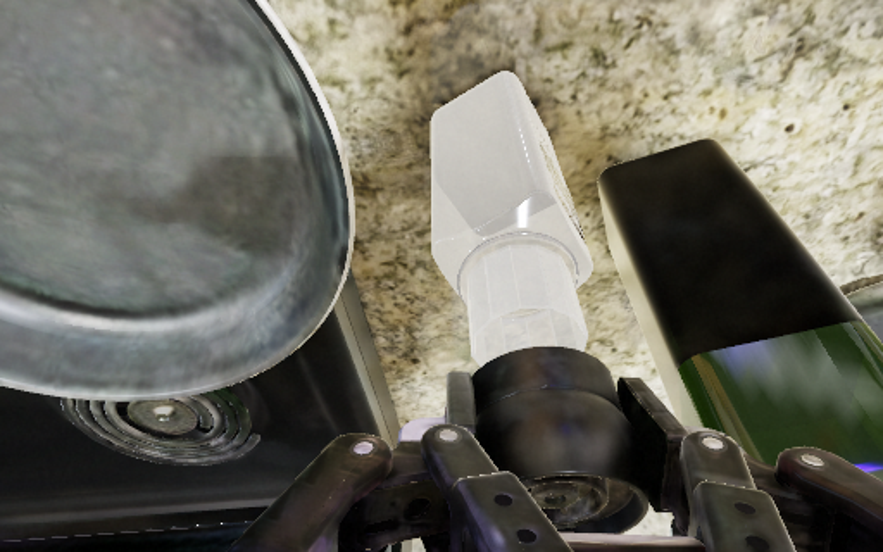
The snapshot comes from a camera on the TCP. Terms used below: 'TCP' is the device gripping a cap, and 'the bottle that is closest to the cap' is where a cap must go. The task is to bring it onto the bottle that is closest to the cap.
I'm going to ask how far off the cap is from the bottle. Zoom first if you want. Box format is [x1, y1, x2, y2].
[360, 172, 740, 552]
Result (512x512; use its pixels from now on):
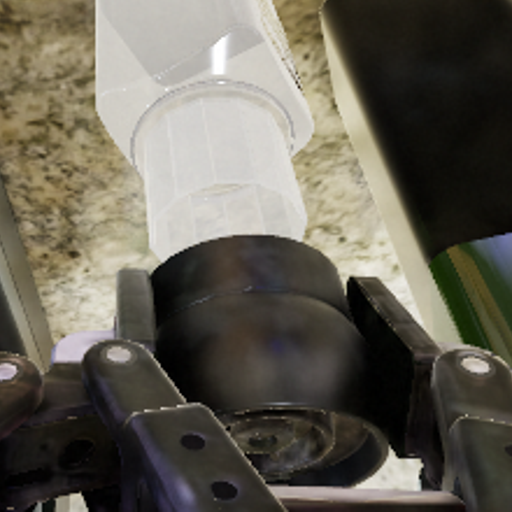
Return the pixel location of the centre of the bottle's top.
(227, 233)
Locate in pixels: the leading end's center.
(239, 297)
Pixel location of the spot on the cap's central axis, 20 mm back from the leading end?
(252, 374)
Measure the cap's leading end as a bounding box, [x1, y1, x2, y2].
[140, 233, 340, 350]
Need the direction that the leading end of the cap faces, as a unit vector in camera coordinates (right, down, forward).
[0.00, -0.68, 0.74]
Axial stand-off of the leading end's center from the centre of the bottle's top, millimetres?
22 mm
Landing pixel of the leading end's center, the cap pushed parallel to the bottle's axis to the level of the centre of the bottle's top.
(227, 228)
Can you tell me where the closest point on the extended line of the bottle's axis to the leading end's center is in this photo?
(239, 302)
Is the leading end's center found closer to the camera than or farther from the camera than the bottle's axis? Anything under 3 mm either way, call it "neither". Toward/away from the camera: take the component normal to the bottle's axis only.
neither
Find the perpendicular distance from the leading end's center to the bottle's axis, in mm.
2
